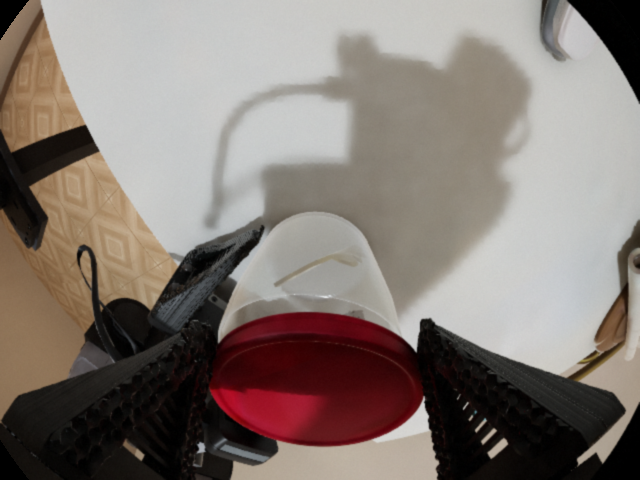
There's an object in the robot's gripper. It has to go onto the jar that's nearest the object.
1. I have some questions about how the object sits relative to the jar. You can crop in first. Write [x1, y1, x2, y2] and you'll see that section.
[140, 160, 460, 480]
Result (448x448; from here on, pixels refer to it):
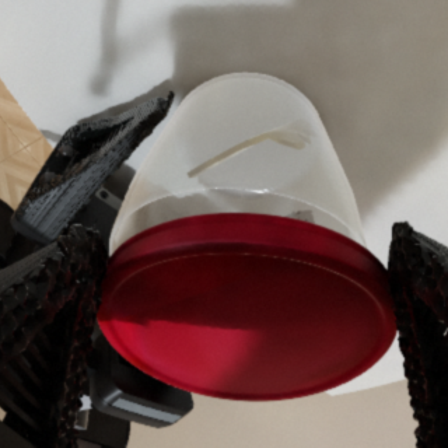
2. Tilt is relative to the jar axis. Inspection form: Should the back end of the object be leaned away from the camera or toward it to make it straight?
The back end should be leaned 8° away from the camera.
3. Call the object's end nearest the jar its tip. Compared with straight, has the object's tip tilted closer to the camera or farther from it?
Farther from the camera.
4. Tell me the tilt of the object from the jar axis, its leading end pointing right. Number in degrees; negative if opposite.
1
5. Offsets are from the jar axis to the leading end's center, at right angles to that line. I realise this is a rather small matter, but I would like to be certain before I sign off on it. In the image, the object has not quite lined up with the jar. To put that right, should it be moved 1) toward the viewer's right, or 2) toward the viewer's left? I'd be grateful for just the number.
2
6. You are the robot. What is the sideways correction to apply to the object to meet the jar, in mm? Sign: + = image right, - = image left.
-4 mm
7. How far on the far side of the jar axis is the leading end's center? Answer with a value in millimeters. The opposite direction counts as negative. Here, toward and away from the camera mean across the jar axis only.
4
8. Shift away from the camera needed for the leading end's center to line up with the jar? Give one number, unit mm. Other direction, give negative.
-4
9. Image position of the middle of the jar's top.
(236, 280)
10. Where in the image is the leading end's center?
(246, 323)
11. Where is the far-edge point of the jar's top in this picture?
(234, 332)
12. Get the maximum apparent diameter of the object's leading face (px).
294 px
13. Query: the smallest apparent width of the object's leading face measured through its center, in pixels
169 px
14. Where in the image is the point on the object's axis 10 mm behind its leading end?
(244, 348)
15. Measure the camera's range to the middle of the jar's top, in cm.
13.1 cm
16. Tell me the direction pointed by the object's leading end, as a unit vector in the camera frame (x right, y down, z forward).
[0.05, -0.39, 0.92]
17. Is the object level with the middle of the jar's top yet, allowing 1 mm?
no
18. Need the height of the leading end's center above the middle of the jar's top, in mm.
15 mm
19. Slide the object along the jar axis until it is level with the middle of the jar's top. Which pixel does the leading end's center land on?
(247, 287)
